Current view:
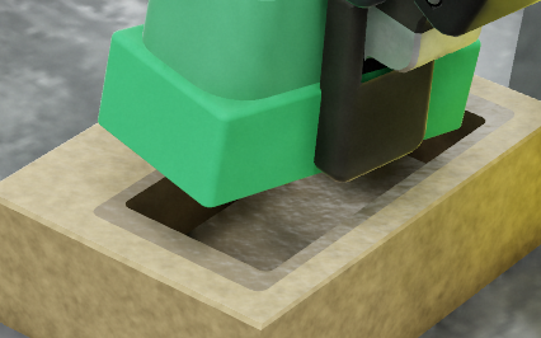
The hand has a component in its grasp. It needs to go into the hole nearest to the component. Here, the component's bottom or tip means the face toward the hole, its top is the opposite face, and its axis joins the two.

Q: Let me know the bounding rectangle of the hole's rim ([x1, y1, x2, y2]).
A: [121, 61, 489, 273]

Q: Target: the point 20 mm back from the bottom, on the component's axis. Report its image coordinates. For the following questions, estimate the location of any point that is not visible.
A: [303, 28]

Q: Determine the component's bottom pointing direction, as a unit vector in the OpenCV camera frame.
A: [-0.17, 0.81, 0.56]

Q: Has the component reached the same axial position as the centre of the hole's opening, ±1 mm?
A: No

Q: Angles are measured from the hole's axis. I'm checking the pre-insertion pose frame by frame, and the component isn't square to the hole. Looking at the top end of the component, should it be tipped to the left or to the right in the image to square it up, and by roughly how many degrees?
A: To the left, about 10°

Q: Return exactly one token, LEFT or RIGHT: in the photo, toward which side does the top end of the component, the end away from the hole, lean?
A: RIGHT

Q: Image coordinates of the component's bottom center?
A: [282, 124]

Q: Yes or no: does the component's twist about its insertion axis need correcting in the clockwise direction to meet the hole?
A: No

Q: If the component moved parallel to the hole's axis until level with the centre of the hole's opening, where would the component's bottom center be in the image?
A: [282, 173]

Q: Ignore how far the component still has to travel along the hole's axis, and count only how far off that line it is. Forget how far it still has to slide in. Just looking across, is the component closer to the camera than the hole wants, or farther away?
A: closer

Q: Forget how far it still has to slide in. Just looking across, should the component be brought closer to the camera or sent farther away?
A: farther away

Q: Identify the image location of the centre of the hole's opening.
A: [309, 161]

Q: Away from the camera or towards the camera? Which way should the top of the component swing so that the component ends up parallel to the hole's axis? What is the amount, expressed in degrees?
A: Towards, 1°
